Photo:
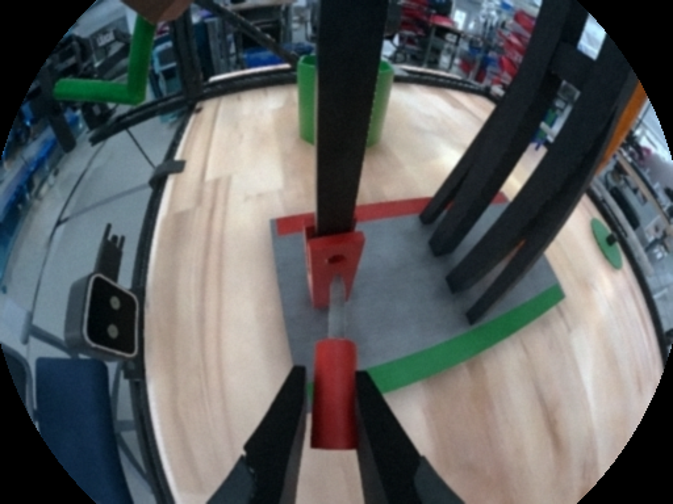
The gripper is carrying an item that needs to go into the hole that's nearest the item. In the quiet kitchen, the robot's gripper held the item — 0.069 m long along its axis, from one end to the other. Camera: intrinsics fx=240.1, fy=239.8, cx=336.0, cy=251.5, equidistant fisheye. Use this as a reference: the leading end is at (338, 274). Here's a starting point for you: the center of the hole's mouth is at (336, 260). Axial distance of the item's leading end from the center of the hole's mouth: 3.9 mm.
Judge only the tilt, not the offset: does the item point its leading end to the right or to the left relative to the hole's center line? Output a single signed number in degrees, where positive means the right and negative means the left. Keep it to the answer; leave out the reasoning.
13
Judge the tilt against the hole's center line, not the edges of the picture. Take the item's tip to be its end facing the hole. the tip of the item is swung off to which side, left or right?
right
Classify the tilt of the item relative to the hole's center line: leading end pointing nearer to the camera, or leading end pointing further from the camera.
further
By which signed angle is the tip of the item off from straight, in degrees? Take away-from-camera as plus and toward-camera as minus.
+17°
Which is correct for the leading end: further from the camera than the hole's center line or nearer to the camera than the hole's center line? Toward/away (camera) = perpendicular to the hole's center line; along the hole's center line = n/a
further
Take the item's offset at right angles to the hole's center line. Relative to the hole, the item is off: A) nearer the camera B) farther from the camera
B
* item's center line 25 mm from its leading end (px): (336, 326)
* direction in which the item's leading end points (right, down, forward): [0.02, -0.70, 0.71]
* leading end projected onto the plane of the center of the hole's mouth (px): (335, 266)
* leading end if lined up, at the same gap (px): (339, 268)
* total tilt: 21 degrees
